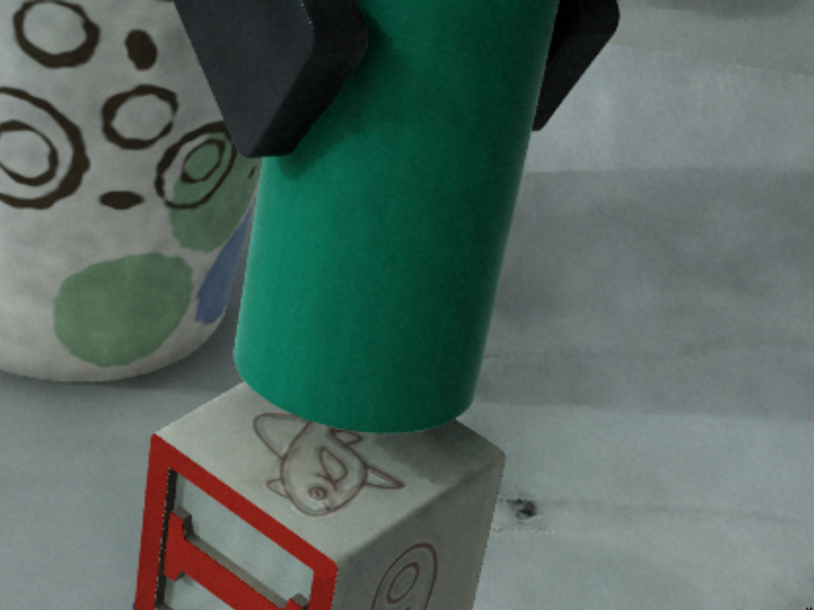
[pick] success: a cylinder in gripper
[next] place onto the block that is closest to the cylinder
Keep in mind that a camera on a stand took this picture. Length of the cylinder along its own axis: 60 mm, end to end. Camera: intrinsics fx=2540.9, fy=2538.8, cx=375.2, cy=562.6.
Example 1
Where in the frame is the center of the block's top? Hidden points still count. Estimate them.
[330, 441]
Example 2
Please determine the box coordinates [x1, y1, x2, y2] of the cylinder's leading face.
[233, 315, 475, 435]
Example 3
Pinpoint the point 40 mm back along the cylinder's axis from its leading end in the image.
[408, 48]
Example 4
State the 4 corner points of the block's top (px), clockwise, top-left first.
[149, 429], [324, 331], [509, 453], [337, 564]
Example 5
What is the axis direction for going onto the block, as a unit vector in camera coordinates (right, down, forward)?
[-0.13, 0.73, 0.67]
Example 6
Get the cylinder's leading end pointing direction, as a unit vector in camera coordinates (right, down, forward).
[-0.15, 0.84, 0.52]
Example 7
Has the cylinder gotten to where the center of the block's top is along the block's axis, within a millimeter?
No
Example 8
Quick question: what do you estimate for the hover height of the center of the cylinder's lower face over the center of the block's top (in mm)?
8.0 mm
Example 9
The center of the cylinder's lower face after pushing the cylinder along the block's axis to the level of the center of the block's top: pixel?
[346, 426]
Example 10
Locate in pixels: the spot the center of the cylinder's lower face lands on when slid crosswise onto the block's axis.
[339, 388]
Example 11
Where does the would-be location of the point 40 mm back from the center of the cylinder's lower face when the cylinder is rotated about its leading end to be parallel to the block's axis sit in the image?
[402, 77]
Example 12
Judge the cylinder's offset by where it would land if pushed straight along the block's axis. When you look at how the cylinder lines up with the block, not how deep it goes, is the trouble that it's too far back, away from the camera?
Yes
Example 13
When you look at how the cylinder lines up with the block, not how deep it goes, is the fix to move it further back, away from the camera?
No
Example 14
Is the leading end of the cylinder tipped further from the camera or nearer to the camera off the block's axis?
Nearer
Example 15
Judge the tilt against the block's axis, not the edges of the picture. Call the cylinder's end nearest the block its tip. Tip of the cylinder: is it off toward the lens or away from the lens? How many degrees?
Toward the lens, 10°
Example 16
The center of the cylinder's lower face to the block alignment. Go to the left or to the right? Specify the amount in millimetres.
Left, 1.5 mm
